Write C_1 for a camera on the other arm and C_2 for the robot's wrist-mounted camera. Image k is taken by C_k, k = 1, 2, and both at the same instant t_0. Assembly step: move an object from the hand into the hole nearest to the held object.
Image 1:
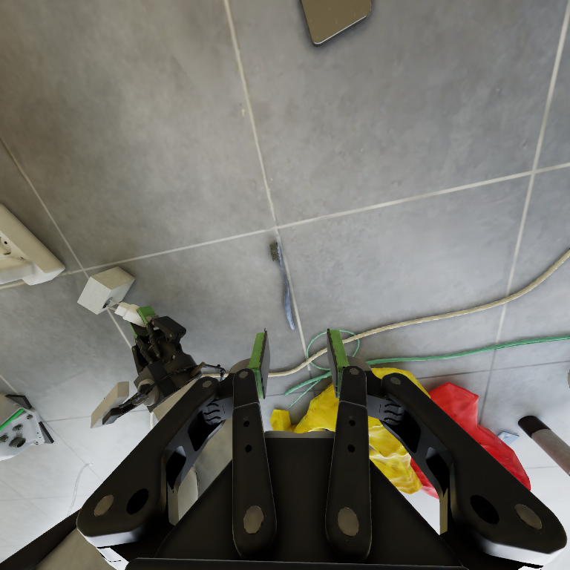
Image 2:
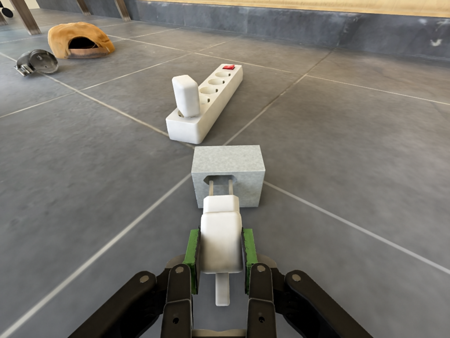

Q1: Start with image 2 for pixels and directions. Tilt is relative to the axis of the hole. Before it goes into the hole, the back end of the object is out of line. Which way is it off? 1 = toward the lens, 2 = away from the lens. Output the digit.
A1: 2

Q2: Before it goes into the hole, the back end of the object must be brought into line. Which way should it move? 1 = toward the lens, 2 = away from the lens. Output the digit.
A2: 1

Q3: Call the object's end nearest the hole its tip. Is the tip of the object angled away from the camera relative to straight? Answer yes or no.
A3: no
